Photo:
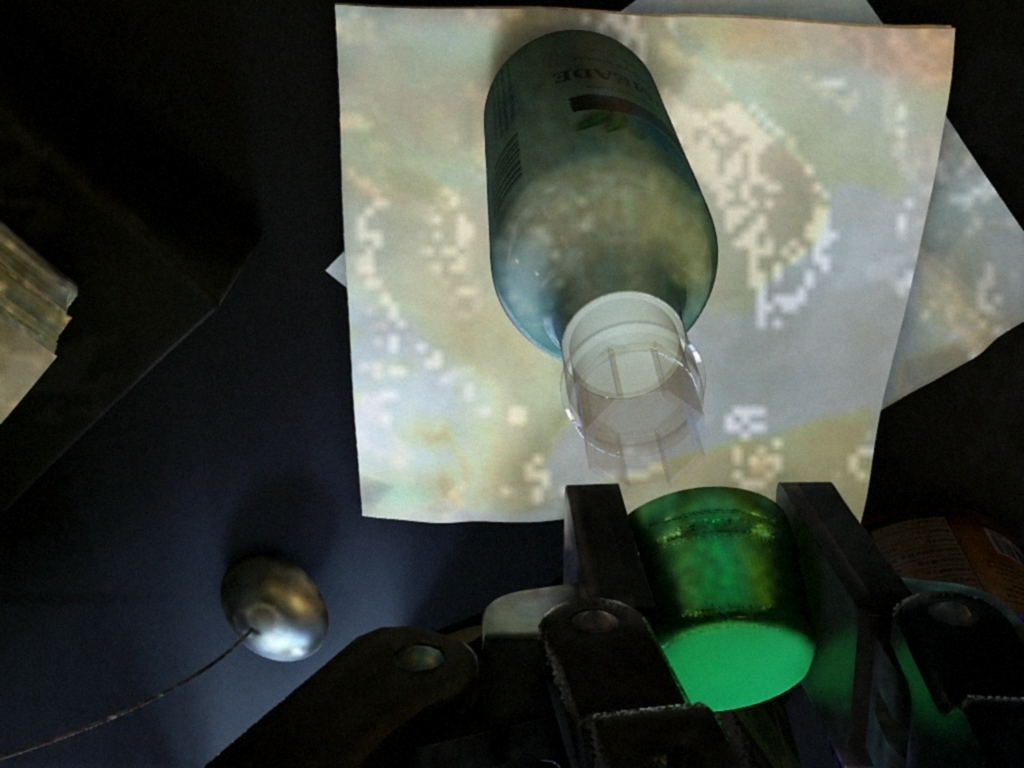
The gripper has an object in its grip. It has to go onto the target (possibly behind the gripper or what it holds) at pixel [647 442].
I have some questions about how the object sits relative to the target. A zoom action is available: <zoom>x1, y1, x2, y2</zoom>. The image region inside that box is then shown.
<zoom>390, 268, 890, 768</zoom>
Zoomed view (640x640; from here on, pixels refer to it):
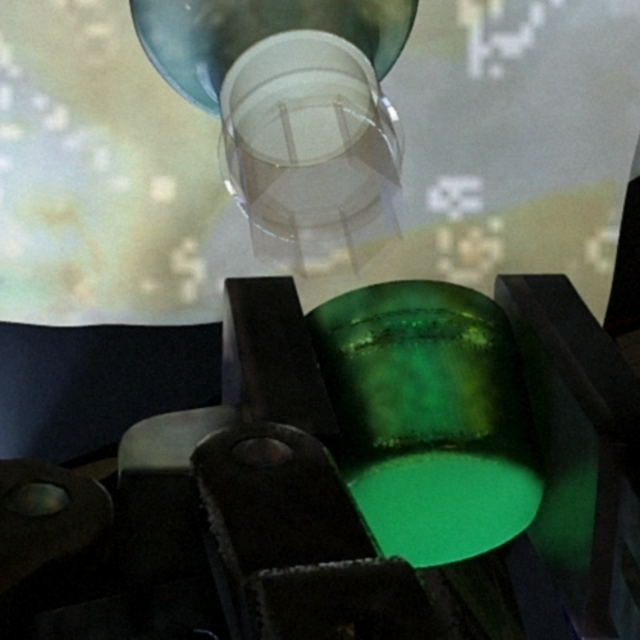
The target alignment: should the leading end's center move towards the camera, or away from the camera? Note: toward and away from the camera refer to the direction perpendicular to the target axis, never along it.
Away
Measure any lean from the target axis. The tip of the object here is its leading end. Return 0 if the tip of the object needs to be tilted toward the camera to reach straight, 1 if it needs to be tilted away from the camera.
1
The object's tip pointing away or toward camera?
toward
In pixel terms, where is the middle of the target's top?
(329, 223)
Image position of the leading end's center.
(394, 349)
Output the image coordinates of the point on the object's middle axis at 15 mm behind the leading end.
(418, 472)
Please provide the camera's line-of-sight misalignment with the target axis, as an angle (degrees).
36°
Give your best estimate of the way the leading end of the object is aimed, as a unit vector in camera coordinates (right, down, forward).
[-0.06, -0.74, 0.67]
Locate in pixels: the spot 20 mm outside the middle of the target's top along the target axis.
(350, 321)
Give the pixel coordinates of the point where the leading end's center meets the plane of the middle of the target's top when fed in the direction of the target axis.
(349, 174)
